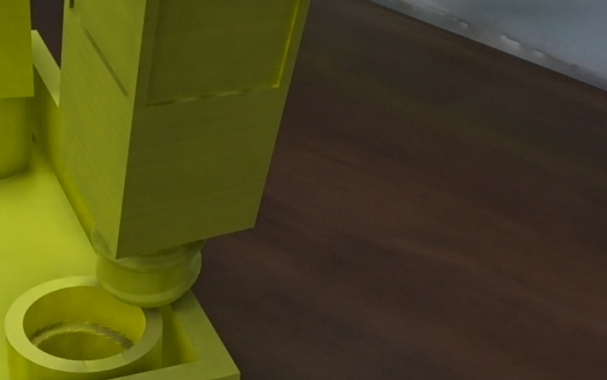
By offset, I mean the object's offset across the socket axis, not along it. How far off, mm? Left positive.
-12.0 mm
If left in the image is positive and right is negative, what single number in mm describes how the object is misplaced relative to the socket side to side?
-12.0 mm
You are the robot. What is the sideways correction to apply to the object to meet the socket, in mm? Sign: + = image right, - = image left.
-12.0 mm
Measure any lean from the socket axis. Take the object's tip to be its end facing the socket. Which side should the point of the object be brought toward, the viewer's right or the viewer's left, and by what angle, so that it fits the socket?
The viewer's right, 4°
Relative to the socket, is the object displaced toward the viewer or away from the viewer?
Away from the viewer
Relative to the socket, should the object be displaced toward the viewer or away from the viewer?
Toward the viewer
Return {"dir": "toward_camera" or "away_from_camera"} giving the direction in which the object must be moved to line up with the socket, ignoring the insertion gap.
{"dir": "toward_camera"}
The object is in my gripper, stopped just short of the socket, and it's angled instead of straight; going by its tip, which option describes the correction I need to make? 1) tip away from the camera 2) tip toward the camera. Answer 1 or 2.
2
